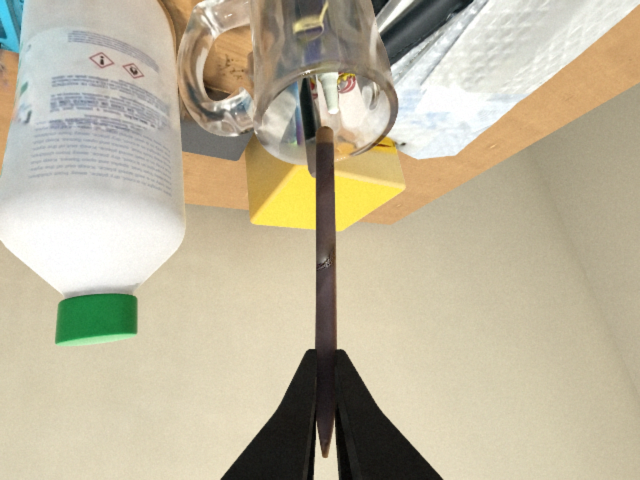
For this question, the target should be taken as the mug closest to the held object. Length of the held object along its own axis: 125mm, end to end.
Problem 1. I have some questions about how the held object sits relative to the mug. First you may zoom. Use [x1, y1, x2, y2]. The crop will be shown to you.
[190, 0, 530, 340]
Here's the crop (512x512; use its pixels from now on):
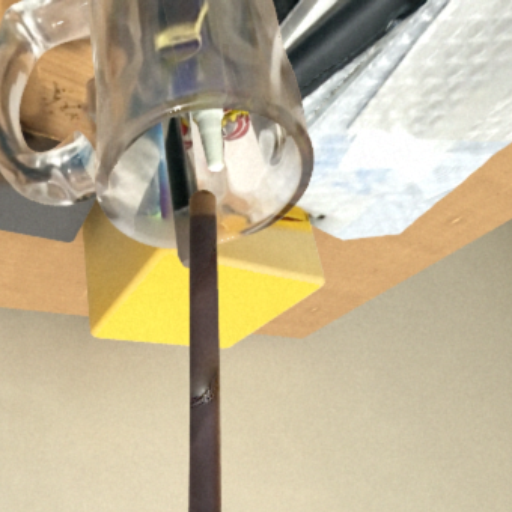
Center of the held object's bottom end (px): (202, 195)
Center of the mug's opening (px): (206, 190)
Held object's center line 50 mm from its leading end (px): (203, 354)
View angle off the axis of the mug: 51°
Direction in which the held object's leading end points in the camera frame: [0.00, -0.94, 0.33]
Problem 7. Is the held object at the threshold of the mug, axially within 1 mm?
No
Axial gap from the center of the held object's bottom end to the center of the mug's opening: 1.33 cm
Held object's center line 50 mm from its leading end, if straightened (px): (230, 352)
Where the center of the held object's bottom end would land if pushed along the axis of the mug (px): (196, 160)
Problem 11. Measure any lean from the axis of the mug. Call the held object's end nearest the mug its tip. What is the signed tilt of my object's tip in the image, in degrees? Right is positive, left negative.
8°
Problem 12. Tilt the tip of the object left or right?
Left
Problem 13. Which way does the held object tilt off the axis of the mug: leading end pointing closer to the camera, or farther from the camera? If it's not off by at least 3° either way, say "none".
none
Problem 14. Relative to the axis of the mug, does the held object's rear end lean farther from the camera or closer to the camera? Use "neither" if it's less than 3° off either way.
neither
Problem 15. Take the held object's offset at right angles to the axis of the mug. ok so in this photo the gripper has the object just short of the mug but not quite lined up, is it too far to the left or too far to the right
too far to the left
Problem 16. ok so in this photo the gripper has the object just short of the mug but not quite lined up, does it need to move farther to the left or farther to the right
farther to the right
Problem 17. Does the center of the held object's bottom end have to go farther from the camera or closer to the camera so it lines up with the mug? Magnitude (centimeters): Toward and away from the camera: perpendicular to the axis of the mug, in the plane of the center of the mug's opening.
Farther, 1.47 cm
